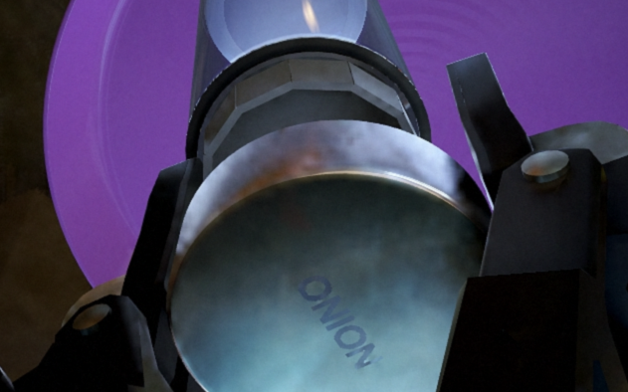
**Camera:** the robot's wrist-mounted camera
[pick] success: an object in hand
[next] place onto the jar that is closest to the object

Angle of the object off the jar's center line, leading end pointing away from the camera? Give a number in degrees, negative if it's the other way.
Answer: 1
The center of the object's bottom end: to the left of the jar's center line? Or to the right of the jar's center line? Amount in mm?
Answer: Right, 1.6 mm
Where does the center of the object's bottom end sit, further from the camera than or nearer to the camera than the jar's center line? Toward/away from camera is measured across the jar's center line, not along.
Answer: Nearer
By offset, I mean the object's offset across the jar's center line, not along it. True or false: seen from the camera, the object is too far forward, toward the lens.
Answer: True
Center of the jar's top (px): [313, 183]
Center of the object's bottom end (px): [337, 261]
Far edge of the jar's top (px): [328, 272]
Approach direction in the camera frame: [-0.06, -0.50, 0.87]
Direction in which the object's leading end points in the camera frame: [0.02, -0.49, 0.87]
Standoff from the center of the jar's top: 27.1 mm
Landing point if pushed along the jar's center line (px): [320, 164]
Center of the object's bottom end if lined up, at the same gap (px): [329, 282]
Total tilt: 5°
